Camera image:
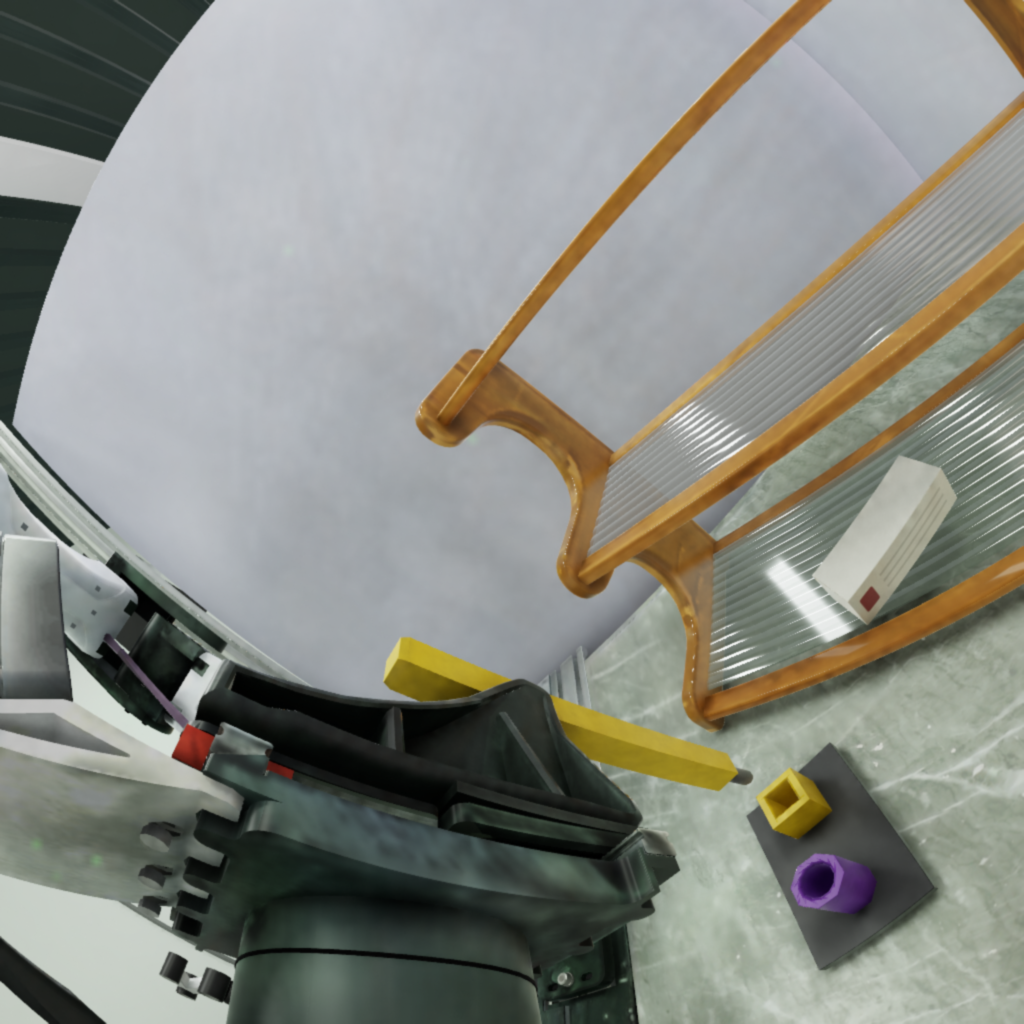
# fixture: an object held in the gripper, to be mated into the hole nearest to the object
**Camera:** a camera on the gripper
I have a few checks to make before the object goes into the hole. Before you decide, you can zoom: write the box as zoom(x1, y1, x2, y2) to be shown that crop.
zoom(680, 730, 790, 840)
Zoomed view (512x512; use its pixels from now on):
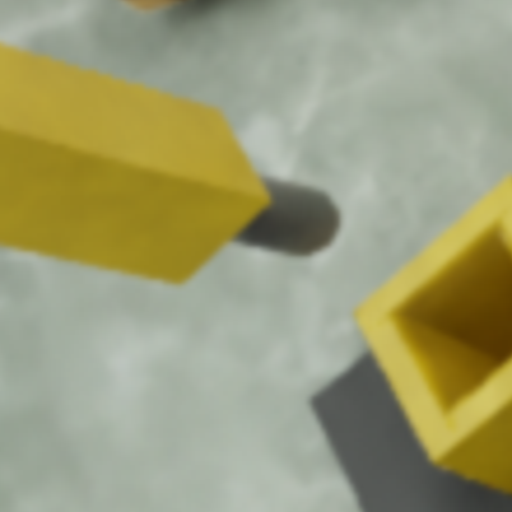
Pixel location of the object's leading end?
(321, 225)
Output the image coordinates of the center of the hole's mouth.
(473, 316)
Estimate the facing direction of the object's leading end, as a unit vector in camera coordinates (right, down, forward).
[0.85, 0.45, 0.28]
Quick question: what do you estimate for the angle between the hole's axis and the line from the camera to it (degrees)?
34.7 degrees
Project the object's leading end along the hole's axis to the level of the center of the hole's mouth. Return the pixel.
(453, 294)
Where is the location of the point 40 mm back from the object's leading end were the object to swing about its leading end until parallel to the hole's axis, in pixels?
(110, 112)
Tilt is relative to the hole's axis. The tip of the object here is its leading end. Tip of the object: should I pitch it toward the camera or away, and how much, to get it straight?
Toward, 2.2°
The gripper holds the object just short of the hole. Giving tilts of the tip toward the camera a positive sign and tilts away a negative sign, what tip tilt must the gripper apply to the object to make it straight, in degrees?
+2.2°
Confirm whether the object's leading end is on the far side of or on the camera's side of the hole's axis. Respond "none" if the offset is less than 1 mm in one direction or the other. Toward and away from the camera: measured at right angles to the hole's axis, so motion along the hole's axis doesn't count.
Far side
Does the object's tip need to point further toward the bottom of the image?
Yes
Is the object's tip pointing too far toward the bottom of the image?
No
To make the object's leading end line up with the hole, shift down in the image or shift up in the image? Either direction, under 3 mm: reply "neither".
neither
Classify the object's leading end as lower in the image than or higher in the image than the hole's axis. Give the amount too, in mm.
Higher, 1.3 mm
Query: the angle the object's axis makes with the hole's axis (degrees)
8.7 degrees
